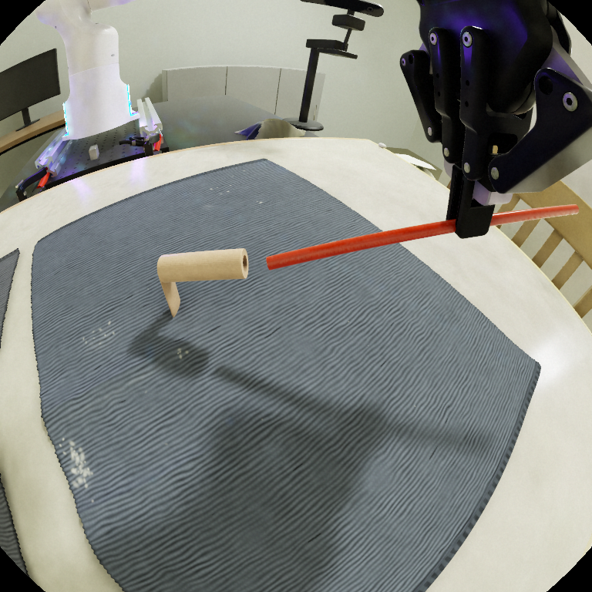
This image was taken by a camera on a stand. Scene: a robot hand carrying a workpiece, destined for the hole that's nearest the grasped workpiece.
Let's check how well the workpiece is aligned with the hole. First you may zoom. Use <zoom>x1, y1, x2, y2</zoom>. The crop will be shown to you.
<zoom>230, 240, 330, 340</zoom>
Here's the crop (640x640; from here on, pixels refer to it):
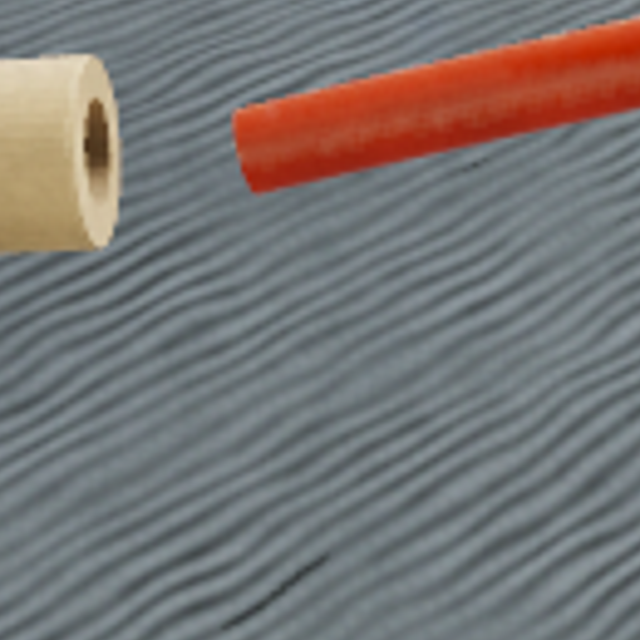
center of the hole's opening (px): [97, 152]
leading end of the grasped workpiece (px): [245, 152]
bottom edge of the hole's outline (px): [100, 207]
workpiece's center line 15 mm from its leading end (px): [420, 111]
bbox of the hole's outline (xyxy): [84, 97, 110, 207]
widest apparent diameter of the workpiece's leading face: 89 px
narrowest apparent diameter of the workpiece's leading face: 18 px
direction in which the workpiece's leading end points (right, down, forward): [-0.97, 0.21, 0.13]
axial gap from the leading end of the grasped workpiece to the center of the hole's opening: 13 mm
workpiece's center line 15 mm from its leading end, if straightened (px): [425, 145]
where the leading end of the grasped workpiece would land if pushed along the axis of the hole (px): [98, 159]
